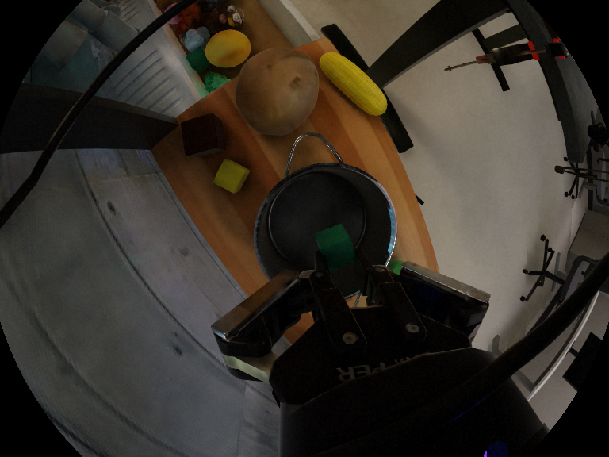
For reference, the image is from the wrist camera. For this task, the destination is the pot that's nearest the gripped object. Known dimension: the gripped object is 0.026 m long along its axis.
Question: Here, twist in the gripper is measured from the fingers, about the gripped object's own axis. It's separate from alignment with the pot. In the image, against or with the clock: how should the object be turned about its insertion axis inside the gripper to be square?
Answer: with the clock

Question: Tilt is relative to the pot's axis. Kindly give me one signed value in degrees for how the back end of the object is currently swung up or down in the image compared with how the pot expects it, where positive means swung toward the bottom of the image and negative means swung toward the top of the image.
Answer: +8°

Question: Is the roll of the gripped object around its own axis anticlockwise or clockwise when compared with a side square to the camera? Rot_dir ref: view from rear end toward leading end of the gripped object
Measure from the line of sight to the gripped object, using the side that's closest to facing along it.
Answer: Clockwise

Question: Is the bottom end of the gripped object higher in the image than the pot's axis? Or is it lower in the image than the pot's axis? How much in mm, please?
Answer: Higher, 0.9 mm

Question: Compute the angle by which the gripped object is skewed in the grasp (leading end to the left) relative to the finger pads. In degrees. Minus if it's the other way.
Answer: 4
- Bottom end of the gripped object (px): (332, 239)
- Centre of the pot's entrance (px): (330, 240)
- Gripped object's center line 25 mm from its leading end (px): (339, 254)
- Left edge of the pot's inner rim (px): (257, 242)
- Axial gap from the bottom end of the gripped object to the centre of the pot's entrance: 1.9 mm
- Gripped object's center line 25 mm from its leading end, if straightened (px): (339, 250)
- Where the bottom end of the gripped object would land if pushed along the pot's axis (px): (331, 239)
